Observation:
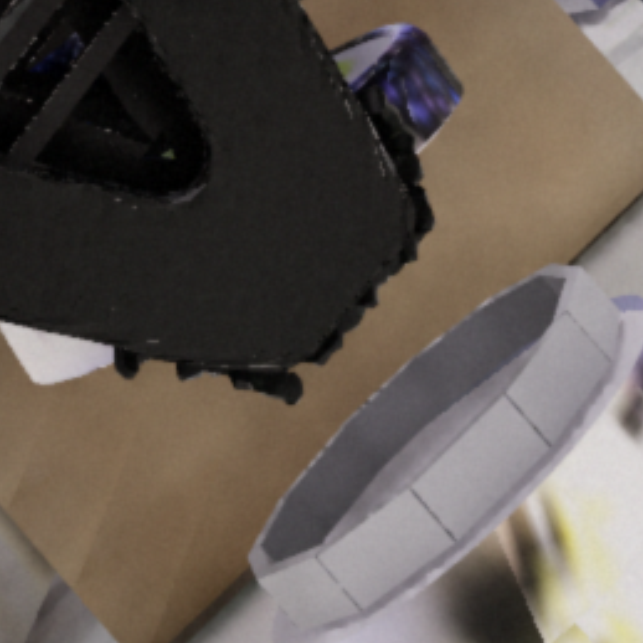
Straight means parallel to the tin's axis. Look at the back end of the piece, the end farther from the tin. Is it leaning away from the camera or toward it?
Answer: Toward it

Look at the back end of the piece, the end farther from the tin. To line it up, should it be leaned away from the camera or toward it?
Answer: Away

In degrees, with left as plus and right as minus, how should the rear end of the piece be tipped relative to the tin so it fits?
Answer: +7°

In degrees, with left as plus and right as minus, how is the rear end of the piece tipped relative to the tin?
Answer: -7°

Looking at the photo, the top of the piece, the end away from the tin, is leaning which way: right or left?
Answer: right
